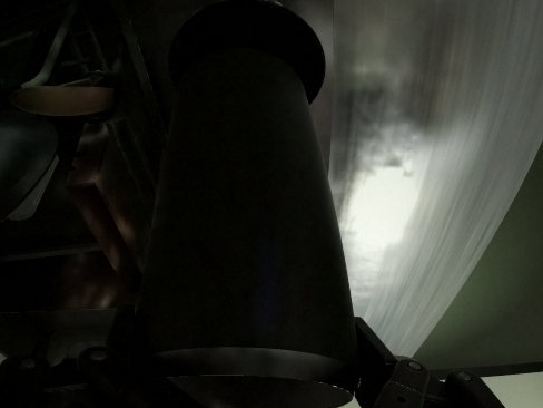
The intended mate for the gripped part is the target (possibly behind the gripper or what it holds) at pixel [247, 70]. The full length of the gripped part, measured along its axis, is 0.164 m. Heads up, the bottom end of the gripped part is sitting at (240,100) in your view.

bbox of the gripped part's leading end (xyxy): [175, 46, 304, 144]
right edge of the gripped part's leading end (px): (305,97)
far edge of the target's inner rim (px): (253,128)
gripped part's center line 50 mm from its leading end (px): (244,165)
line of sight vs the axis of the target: 29 deg
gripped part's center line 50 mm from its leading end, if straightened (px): (245,158)
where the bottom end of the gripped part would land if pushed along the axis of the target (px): (239,91)
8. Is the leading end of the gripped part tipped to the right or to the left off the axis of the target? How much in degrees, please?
right, 1 deg
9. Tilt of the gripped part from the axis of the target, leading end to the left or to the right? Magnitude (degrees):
right, 1 deg
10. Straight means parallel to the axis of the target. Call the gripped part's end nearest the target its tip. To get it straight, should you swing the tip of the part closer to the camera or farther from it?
farther
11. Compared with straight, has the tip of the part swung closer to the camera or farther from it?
closer
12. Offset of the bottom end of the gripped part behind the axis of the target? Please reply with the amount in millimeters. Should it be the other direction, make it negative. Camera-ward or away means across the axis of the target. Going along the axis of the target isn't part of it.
13.6
